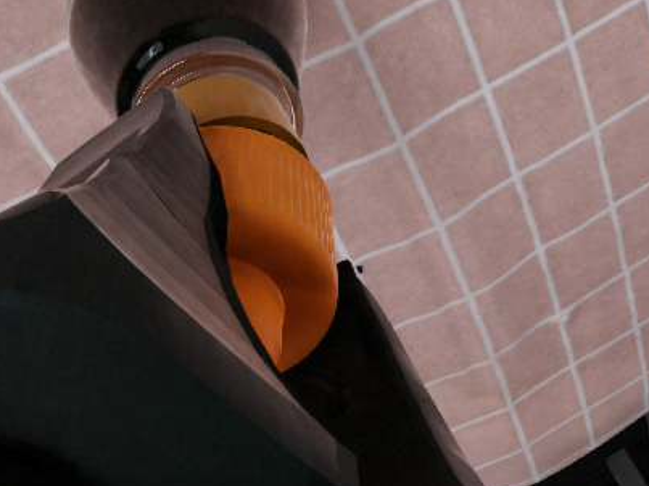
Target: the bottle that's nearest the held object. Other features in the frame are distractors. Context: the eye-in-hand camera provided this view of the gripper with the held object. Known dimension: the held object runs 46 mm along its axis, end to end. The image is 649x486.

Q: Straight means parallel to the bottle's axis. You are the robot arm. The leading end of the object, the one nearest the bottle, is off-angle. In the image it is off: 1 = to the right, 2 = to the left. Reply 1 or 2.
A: 1
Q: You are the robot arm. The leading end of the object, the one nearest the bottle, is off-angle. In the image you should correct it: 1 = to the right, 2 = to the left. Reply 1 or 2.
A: 2
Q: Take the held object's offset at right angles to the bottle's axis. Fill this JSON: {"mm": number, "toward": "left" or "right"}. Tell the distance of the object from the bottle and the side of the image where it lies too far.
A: {"mm": 2.6, "toward": "left"}
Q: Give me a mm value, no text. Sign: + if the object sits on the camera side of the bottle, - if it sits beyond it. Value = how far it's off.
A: 3.1
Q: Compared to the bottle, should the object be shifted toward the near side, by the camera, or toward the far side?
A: Toward the far side, 3.1 mm.
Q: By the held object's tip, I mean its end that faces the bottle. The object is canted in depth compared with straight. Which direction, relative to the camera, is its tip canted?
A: Away from the camera
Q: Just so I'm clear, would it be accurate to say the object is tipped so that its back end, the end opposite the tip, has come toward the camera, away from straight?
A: Yes
